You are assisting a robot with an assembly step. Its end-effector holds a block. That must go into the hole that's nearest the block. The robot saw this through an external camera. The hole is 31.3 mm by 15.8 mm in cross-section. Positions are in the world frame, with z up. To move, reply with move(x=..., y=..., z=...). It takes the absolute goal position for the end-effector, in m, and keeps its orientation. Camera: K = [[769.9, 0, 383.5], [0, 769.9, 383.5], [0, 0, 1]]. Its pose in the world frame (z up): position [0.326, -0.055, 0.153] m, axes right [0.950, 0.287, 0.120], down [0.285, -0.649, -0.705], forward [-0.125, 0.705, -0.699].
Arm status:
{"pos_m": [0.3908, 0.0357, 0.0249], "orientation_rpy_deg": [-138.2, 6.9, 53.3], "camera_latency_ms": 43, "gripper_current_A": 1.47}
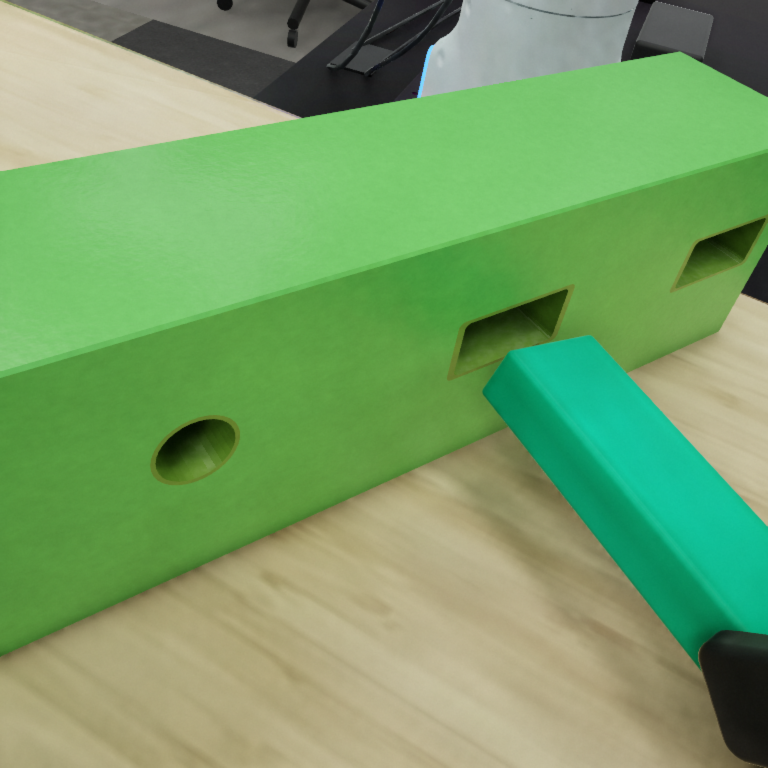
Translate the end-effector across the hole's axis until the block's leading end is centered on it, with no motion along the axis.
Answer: move(x=0.3906, y=0.0354, z=0.0268)
